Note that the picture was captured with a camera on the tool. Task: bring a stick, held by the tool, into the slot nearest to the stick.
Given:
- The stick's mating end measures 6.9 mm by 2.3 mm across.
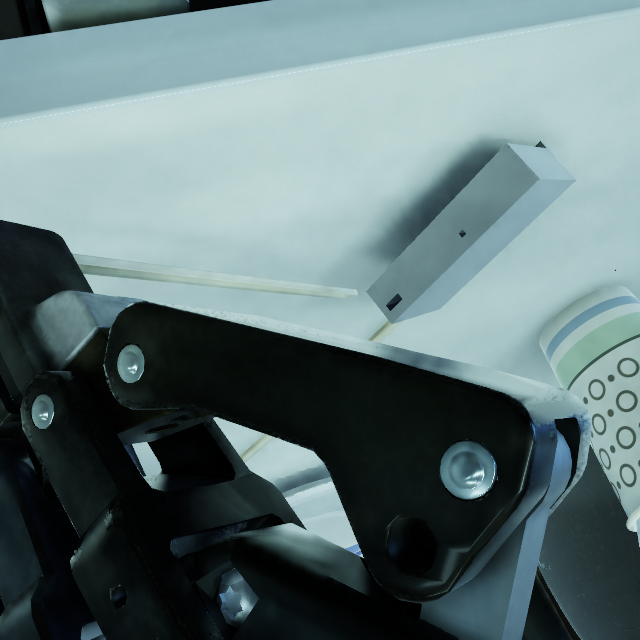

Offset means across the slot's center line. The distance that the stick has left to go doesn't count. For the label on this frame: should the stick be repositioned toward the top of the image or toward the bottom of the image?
Bottom
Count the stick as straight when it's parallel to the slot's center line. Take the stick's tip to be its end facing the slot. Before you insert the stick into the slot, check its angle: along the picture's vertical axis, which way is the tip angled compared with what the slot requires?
Down
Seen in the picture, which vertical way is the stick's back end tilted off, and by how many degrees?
Up, 9°
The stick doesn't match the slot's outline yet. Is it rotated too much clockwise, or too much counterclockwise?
It's rotated too much clockwise.
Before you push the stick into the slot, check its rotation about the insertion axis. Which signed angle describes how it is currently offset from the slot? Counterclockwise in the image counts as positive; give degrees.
-27°
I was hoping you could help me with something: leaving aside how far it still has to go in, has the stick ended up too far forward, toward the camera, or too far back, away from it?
forward
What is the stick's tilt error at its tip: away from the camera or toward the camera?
The tip is off by 7° away from the camera.
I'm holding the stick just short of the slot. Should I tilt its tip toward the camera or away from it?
Toward the camera.
